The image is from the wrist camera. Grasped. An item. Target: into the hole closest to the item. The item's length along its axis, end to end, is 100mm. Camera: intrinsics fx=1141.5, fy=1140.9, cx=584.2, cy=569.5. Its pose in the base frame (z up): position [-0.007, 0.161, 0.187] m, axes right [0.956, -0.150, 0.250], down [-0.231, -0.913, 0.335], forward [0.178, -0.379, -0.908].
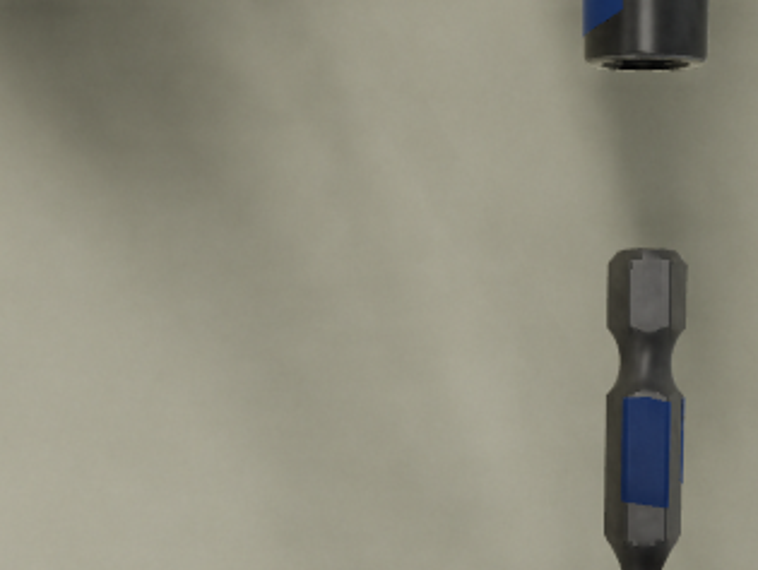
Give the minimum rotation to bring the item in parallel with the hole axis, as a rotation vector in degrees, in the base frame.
[8, -1, 3]
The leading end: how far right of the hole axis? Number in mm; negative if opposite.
0
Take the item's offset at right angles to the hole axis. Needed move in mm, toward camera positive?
3 mm
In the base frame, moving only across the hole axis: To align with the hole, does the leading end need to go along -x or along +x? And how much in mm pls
1 mm -x
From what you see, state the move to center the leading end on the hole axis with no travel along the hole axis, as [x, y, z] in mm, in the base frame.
[-1.2, 0.3, 2.5]
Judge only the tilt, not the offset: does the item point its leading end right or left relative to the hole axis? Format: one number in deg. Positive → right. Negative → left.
0.2
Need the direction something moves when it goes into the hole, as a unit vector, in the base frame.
[0.17, 0.99, -0.04]
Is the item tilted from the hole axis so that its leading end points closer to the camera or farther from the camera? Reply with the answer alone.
farther
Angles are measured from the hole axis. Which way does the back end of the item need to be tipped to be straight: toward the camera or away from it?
The back end needs to be tipped away from the camera.
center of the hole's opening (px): [645, 65]
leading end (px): [647, 251]
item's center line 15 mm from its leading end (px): [644, 421]
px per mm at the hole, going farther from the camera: 1.4
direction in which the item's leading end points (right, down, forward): [0.01, -0.99, -0.16]
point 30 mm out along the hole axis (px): [640, 425]
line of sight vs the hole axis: 83.9°
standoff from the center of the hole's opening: 15 mm
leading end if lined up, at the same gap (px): [642, 252]
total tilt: 8.6°
